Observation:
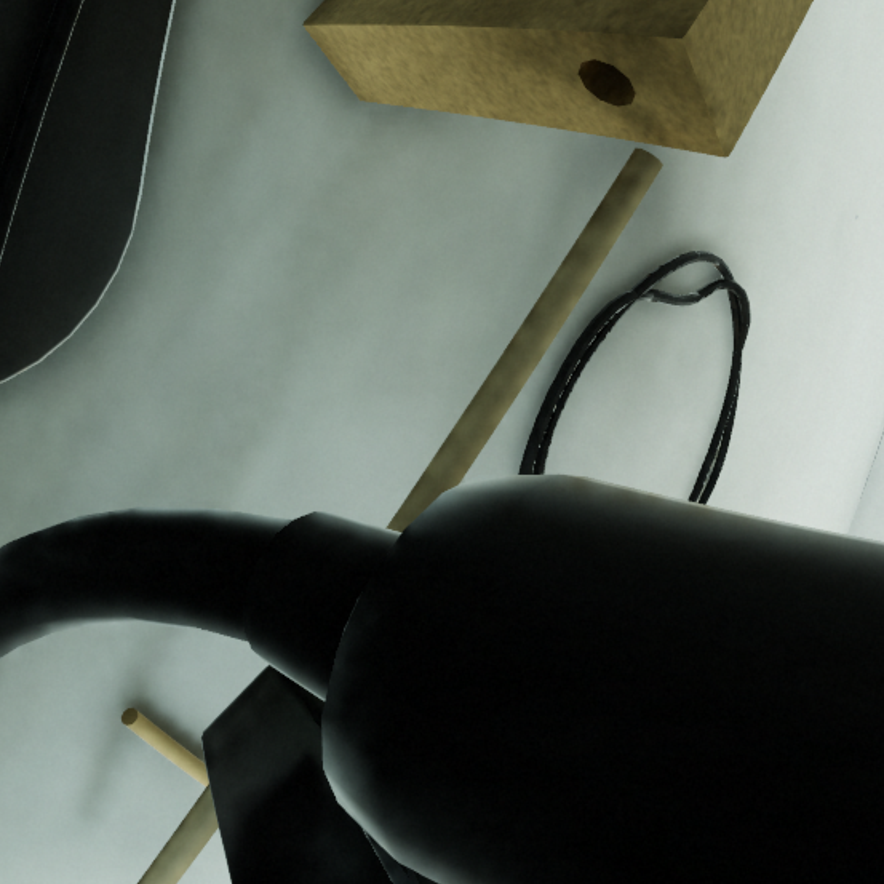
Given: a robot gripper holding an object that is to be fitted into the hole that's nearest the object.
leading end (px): [648, 157]
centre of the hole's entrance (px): [606, 83]
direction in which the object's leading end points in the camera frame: [0.55, -0.84, 0.04]
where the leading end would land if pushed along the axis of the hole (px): [661, 138]

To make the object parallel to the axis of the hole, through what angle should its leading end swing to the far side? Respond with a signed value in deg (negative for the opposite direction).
15

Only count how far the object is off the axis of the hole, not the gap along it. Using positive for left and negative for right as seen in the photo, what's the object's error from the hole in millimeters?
-10 mm

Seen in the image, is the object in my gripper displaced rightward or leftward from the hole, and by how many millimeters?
Rightward, 10 mm

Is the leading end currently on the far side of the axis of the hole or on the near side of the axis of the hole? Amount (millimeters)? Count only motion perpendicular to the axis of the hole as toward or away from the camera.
far side, 3 mm
